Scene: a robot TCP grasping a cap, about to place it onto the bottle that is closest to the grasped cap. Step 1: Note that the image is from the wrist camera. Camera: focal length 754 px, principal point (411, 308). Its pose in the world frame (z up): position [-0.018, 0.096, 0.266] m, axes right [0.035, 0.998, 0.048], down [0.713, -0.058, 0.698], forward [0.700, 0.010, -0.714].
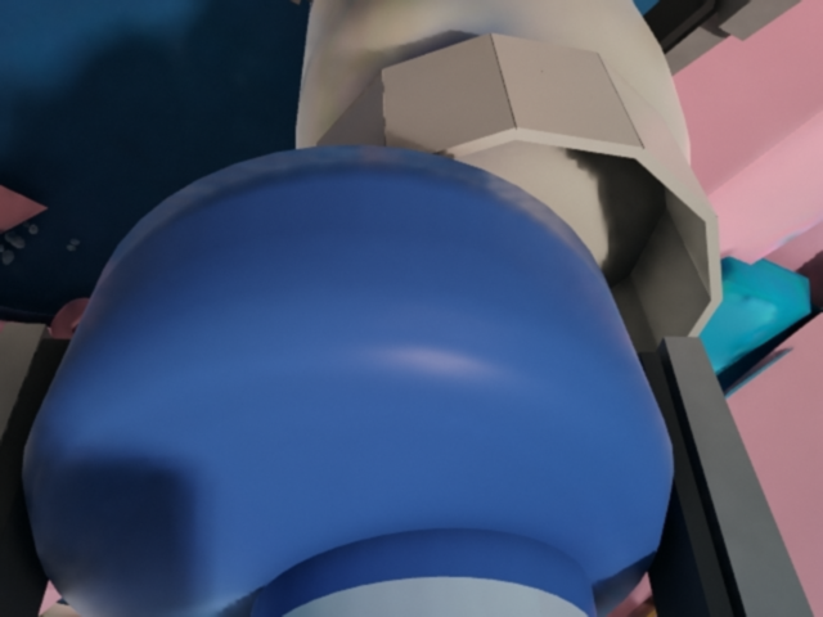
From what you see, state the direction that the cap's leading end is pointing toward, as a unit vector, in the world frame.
[0.04, 0.00, -1.00]
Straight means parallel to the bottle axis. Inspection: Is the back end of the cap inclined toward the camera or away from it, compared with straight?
The back end is inclined 2° toward the camera.
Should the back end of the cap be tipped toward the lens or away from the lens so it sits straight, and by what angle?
Away from the lens, 2°
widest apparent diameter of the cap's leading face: 527 px
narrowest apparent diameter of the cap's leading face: 370 px
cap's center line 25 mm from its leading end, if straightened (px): (357, 574)
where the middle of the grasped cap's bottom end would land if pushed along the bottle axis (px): (358, 317)
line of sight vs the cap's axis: 47°
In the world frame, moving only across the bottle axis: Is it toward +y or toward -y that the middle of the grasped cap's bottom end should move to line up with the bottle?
+y
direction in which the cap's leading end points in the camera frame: [-0.05, -0.67, 0.74]
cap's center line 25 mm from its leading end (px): (356, 568)
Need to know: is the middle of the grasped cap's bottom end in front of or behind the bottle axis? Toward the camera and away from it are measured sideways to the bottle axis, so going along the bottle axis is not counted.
in front
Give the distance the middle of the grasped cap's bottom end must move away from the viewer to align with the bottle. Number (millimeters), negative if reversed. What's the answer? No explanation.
2
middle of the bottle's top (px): (509, 316)
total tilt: 2°
